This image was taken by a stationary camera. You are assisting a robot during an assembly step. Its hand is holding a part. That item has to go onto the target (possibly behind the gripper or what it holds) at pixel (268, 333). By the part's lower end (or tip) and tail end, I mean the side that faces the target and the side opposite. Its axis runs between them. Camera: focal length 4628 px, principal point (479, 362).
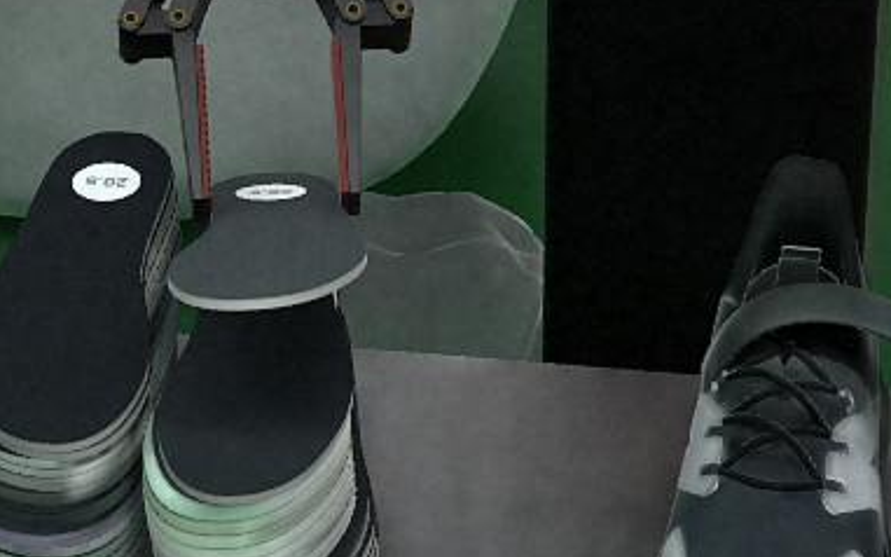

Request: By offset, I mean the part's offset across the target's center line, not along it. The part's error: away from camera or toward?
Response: Away from the camera.
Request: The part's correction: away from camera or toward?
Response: Toward the camera.
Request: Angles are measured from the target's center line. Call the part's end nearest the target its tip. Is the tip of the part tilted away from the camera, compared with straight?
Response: No
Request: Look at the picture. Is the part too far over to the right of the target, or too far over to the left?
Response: right
